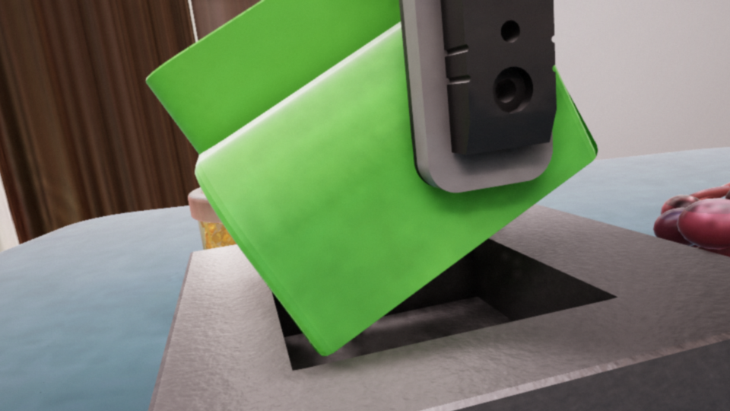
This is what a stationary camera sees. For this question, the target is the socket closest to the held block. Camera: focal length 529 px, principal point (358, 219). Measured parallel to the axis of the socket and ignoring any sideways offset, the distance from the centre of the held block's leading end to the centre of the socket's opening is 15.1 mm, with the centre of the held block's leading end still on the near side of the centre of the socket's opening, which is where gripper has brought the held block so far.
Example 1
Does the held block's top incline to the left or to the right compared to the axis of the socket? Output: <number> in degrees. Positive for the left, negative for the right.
24
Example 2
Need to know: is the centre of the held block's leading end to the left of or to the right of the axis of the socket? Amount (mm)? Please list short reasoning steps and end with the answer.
Leading end at (406, 219), socket at (409, 280)
Gap along the axis ≈ 15.1 mm
Pushed straight in, it lands at (412, 281)
Its miss has a component of 3.6 px to the right
Scale that way ≈ 4.17 px/mm
Offset = 3.6 / 4.17 = 0.9 mm
=> 0.9 mm right
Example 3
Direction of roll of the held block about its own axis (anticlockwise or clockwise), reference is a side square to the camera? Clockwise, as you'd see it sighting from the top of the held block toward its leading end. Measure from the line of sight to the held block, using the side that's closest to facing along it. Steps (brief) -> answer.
Across its leading end, its midline runs from (296, 299) to (511, 144)
Square to the camera, that would run from (294, 289) to (523, 147)
So it's rolled about 11° anticlockwise
=> anticlockwise
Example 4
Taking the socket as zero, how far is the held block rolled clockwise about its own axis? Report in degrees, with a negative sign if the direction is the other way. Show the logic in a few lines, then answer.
Across its leading end, its midline runs from (296, 299) to (511, 144)
Matched to the socket, that would run from (295, 298) to (512, 144)
So it's rolled about 1° anticlockwise
=> -1
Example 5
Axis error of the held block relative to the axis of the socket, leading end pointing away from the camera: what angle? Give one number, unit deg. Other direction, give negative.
10
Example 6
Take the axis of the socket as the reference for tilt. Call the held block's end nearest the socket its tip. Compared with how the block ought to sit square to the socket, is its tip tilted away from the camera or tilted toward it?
Away from the camera
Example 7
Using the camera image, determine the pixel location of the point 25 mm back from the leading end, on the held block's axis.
(350, 129)
